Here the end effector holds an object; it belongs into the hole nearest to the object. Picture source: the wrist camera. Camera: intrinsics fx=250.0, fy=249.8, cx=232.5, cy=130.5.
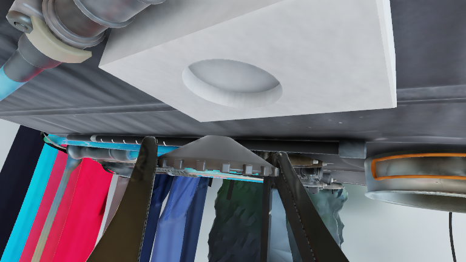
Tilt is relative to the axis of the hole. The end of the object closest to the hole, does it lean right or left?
It leans left.
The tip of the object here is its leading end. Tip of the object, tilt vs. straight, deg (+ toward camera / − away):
7°
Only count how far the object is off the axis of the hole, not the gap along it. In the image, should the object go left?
No
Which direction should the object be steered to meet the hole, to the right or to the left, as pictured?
It should be steered to the right.
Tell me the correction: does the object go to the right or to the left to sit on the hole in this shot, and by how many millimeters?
To the right, 2 millimeters
